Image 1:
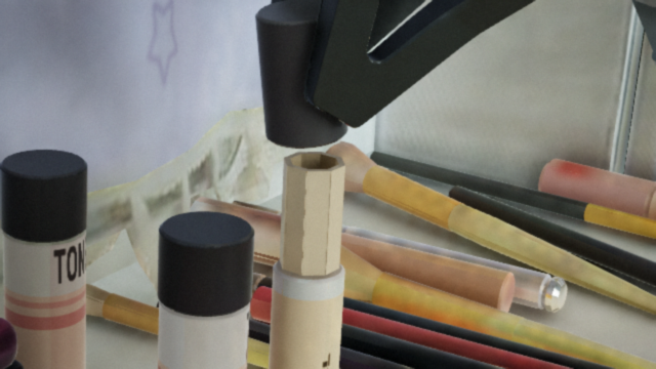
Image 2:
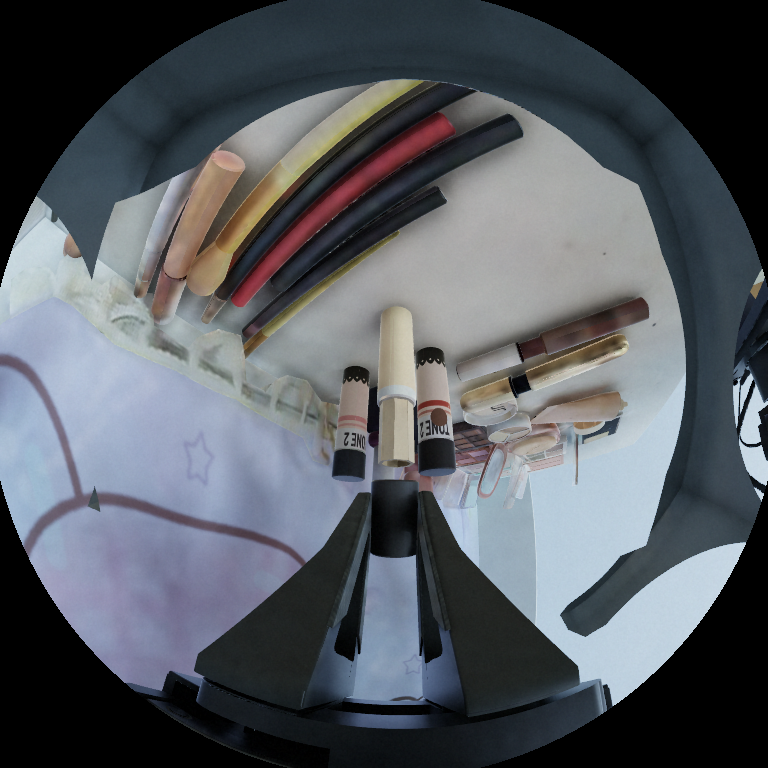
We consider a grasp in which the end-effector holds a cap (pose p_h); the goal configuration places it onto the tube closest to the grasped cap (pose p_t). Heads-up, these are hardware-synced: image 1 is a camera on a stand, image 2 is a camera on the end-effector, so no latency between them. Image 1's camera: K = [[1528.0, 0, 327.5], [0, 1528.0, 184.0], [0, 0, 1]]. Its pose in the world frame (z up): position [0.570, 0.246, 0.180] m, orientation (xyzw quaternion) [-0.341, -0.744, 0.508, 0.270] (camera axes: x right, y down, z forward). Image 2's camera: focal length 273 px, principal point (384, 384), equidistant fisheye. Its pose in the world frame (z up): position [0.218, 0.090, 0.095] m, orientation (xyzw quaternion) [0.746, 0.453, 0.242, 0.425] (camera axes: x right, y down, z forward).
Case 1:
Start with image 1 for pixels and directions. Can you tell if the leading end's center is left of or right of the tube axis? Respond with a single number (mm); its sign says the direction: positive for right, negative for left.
-2.0
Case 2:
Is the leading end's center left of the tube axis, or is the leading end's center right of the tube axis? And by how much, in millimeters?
left, 2.0 mm
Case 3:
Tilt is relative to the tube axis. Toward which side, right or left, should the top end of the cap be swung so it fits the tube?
right
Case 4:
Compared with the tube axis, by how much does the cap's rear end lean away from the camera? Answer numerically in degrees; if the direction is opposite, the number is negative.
-3
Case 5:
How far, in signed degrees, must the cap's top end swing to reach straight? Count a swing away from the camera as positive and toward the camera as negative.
+3°
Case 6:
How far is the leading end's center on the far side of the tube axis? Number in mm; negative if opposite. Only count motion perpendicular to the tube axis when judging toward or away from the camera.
-0.6
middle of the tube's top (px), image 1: (314, 161)
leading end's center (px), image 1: (307, 134)
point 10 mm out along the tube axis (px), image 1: (316, 119)
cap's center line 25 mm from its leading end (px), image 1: (298, 27)
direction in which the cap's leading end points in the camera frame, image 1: [0.07, 0.92, 0.39]
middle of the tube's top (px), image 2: (396, 463)
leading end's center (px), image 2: (395, 480)
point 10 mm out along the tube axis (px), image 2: (396, 488)
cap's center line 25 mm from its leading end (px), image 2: (393, 543)
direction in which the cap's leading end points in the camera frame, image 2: [0.02, -0.91, 0.40]
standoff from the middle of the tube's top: 6.5 mm
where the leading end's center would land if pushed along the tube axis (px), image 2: (395, 465)
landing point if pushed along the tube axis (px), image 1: (305, 161)
